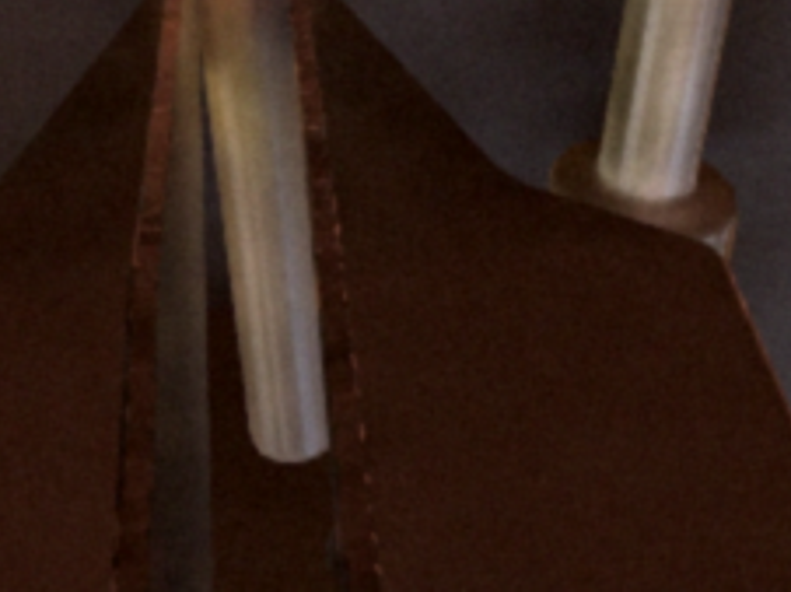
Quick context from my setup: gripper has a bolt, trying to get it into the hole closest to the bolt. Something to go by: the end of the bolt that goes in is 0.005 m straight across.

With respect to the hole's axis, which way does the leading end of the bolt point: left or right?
right

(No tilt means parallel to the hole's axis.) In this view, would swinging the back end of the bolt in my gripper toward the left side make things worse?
Yes

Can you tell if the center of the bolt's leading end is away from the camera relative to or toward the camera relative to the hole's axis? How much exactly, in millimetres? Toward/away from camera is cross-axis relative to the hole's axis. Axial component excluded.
toward, 3 mm

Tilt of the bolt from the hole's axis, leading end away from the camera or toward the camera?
toward

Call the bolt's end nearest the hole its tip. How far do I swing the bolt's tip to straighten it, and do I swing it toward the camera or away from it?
6°, away from the camera

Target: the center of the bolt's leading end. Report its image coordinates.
(294, 435)

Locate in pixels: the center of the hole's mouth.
(375, 555)

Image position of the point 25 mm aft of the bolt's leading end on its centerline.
(249, 45)

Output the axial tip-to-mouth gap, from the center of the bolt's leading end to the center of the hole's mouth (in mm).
13 mm

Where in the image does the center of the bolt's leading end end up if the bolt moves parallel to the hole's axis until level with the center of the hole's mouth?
(284, 586)
